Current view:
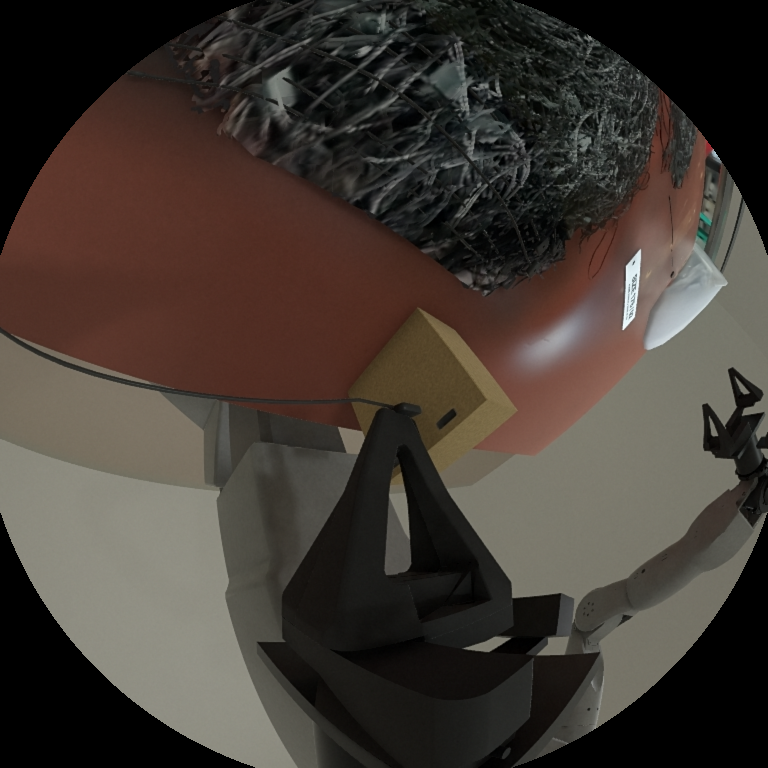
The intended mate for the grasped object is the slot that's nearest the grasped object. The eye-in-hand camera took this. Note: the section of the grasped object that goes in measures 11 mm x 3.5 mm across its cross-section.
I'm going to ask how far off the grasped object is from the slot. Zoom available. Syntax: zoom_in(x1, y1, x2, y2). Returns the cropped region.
zoom_in(320, 340, 500, 520)
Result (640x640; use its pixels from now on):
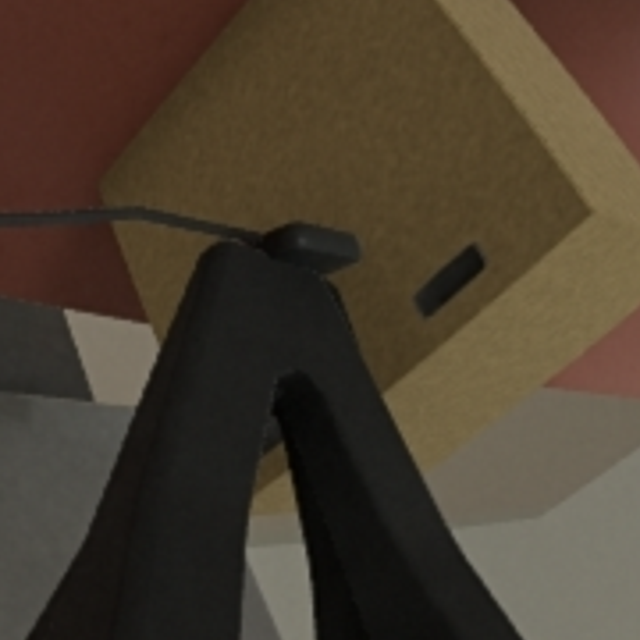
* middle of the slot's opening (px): (449, 281)
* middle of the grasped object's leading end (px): (331, 261)
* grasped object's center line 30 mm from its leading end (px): (109, 218)
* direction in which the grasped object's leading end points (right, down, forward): [0.76, 0.20, 0.62]
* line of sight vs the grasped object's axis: 44°
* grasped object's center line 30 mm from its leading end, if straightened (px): (120, 221)
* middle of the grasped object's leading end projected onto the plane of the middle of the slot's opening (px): (448, 283)
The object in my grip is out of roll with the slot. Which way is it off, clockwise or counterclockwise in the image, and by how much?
Clockwise, by 22°.
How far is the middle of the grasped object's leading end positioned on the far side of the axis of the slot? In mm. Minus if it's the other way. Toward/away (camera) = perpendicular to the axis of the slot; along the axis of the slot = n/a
0
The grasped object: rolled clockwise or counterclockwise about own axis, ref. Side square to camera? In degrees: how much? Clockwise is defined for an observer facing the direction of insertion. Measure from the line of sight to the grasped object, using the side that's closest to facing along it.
counterclockwise, 24°
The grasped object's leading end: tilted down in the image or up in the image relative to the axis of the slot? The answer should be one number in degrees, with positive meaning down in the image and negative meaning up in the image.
0
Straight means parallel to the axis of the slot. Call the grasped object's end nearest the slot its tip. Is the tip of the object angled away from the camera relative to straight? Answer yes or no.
no
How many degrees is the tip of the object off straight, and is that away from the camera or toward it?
3°, toward the camera
